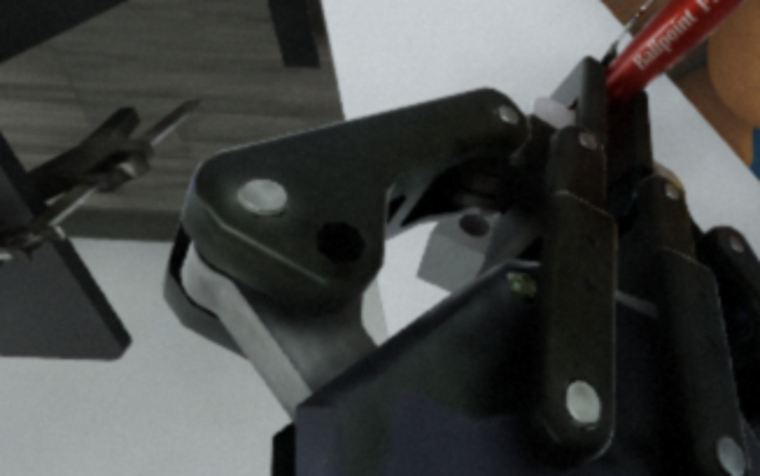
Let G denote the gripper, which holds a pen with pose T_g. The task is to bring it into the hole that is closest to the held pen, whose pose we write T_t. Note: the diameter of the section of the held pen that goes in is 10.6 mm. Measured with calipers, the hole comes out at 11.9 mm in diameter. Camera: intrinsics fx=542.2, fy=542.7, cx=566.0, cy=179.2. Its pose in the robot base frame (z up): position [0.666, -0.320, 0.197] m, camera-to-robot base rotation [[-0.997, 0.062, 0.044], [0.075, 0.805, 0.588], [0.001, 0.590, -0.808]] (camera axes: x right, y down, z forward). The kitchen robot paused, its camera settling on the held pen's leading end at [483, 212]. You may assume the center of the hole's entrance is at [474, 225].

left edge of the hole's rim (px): [459, 219]
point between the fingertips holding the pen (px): [595, 97]
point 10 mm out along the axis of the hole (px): [482, 205]
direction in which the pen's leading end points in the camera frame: [-0.57, 0.48, 0.67]
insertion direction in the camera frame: [-0.37, 0.75, 0.55]
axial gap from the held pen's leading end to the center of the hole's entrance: 3.3 mm
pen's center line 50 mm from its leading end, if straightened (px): [528, 101]
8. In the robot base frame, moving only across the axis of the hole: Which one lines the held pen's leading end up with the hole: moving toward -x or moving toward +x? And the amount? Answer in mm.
+x, 1.6 mm
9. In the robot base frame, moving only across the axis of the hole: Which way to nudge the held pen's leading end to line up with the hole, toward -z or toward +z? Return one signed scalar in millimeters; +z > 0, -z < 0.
4.1
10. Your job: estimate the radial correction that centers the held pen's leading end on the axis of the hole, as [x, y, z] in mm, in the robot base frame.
[1.6, -0.8, 4.1]
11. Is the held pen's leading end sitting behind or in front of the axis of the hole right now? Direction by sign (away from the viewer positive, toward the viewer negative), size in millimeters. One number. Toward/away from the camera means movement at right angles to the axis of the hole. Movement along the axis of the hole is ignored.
4.3
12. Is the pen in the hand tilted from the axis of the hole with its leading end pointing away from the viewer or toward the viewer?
away
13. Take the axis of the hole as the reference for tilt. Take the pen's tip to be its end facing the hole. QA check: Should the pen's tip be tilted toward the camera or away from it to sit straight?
The tip should be tilted 14° toward the camera.
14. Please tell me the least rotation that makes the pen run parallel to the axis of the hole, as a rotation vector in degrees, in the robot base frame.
[14, -7, 14]
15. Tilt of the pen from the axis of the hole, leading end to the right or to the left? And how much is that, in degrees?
left, 16°
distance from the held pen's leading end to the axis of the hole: 4.5 mm
